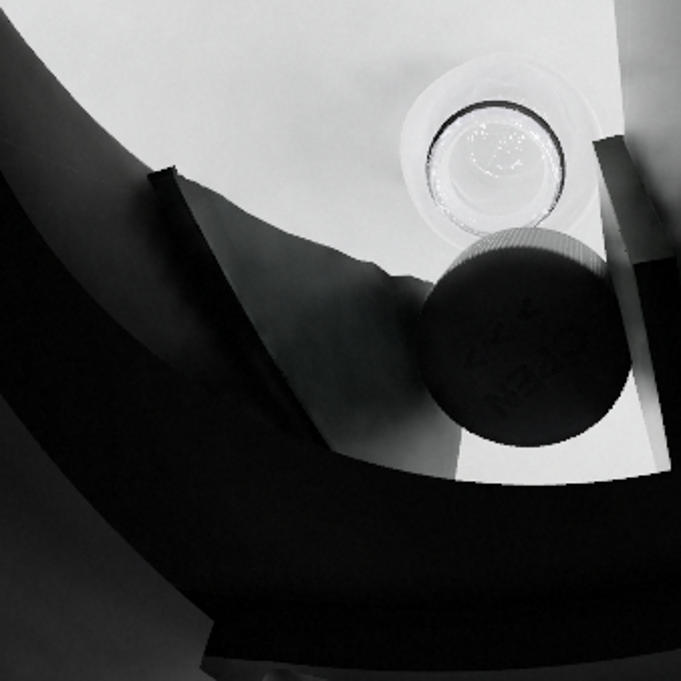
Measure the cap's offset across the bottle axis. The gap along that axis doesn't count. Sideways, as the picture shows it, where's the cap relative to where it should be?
Too far right

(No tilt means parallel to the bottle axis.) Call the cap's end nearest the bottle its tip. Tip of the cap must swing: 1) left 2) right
1

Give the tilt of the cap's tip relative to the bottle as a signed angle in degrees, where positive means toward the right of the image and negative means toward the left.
+6°

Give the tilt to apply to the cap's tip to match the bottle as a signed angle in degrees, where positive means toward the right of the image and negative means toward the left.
-6°

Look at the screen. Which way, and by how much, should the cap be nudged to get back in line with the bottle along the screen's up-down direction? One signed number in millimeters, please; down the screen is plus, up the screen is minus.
-18.4 mm

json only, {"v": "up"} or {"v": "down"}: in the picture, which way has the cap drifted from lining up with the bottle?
{"v": "down"}

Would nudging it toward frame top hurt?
No
